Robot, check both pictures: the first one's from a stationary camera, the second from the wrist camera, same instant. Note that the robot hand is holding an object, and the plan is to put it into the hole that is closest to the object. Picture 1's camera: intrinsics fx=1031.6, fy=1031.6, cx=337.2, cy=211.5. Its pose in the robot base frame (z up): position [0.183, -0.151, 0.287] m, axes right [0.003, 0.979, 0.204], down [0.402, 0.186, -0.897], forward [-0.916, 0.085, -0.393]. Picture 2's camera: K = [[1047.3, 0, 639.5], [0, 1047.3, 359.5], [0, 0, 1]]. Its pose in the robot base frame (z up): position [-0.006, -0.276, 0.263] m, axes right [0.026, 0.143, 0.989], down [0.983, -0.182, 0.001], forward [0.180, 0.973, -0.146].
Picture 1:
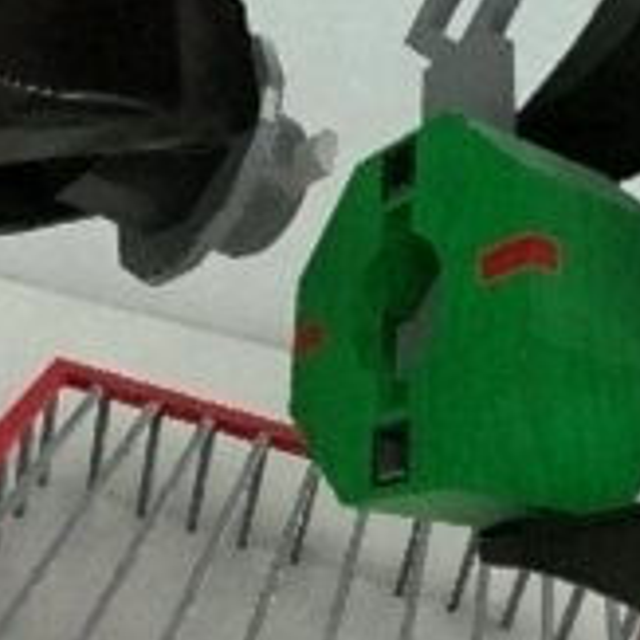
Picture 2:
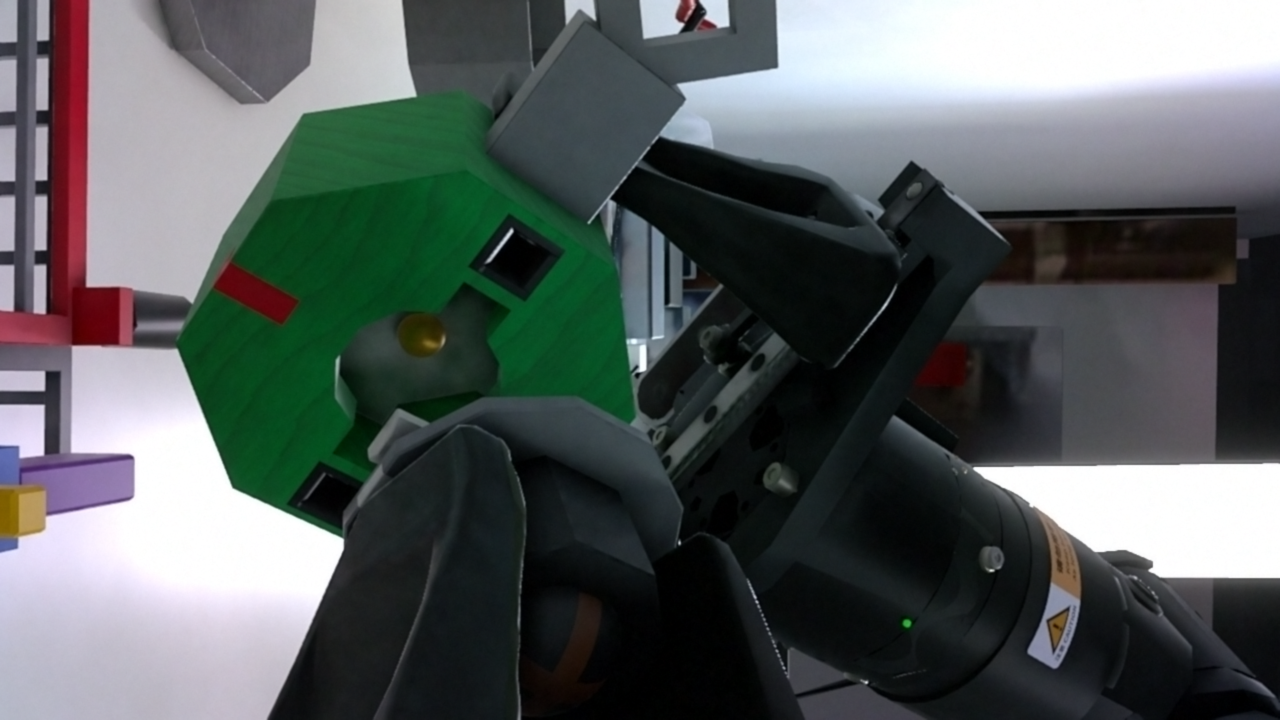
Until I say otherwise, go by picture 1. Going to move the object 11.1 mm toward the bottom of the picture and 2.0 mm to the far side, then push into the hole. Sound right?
Not yet. Swing the object's back end 7° toward the bottom of the picture, pivoting on its leading end. Then make that move, and push it straight in.
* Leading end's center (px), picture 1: (271, 193)
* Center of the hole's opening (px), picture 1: (395, 302)
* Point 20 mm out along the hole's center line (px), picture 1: (298, 274)
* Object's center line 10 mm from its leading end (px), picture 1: (219, 168)
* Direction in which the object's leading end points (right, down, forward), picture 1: [0.77, 0.38, 0.52]
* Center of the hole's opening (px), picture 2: (420, 382)
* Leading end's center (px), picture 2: (497, 478)
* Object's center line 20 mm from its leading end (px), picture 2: (524, 575)
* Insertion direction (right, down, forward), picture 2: [-0.15, -0.51, 0.85]
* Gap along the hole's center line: 30.1 mm
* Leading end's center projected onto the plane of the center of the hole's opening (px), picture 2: (490, 361)
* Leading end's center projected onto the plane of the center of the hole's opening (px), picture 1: (420, 242)

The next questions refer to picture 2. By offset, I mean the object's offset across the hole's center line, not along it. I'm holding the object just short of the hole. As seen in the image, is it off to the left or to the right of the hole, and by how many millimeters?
To the right, 10.7 mm

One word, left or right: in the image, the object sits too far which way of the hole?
right
